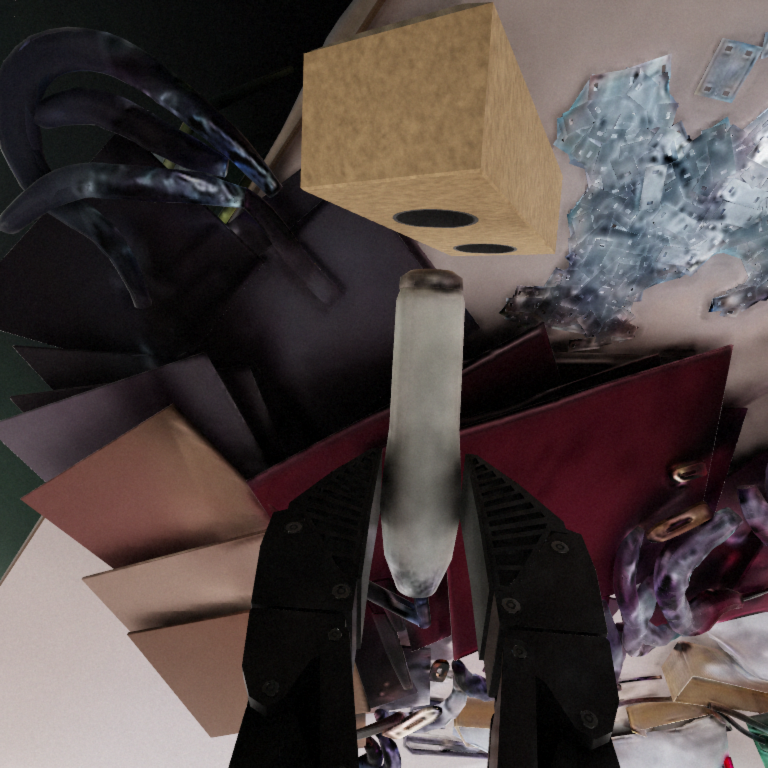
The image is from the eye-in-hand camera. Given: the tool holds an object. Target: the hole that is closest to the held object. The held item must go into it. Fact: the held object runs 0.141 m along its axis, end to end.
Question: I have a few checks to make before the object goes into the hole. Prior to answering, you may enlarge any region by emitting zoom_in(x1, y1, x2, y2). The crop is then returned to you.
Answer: zoom_in(120, 100, 580, 560)
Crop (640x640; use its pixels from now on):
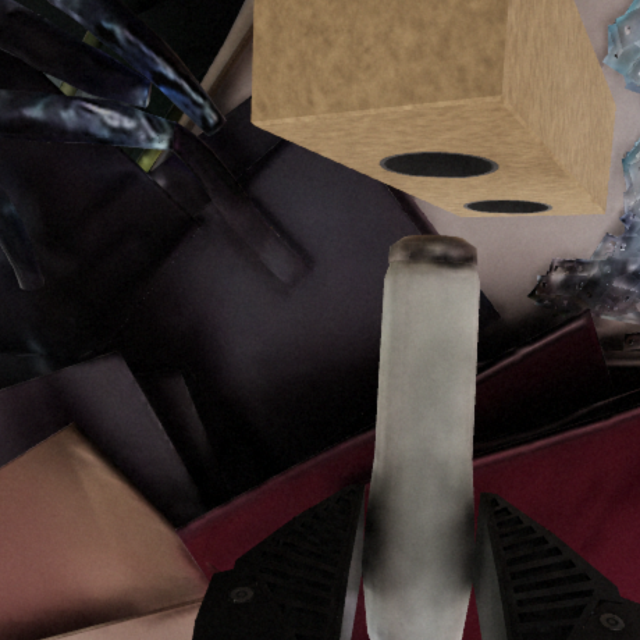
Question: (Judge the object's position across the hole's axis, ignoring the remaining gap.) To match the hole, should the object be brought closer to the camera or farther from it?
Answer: Farther
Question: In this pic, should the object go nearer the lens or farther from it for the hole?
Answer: Farther
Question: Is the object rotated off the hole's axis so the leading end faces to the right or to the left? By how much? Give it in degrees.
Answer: Left, 1°
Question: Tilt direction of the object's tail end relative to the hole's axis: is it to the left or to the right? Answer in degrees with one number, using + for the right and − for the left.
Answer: 1
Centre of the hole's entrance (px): (438, 166)
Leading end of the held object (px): (433, 238)
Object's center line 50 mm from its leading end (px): (424, 426)
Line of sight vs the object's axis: 83°
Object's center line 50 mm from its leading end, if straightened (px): (422, 425)
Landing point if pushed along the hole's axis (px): (438, 160)
